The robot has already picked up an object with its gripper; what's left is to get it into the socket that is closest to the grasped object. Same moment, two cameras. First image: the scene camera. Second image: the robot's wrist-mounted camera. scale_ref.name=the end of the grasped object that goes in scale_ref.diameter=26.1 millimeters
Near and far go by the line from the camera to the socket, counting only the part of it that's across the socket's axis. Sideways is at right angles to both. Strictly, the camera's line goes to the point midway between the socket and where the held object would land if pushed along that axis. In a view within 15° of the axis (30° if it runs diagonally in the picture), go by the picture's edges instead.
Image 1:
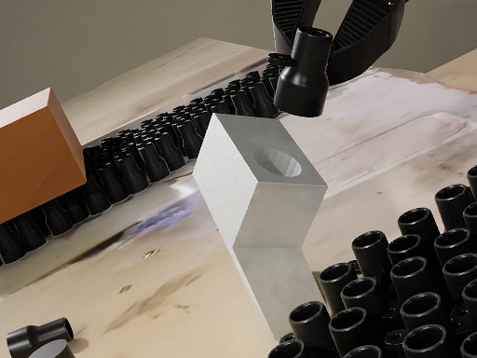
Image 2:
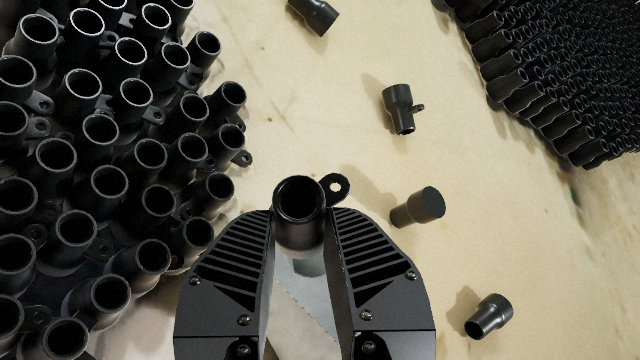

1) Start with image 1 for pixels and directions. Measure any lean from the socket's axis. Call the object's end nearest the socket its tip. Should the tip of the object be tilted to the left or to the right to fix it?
The tip should be tilted to the left.
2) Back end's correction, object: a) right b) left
a
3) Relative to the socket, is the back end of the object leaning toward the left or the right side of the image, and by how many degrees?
Toward the left side, 8 degrees
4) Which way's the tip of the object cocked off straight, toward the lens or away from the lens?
Toward
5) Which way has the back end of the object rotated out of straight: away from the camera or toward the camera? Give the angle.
Away from the camera, 5°
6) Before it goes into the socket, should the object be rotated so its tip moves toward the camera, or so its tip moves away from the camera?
It should be rotated so its tip moves away from the camera.
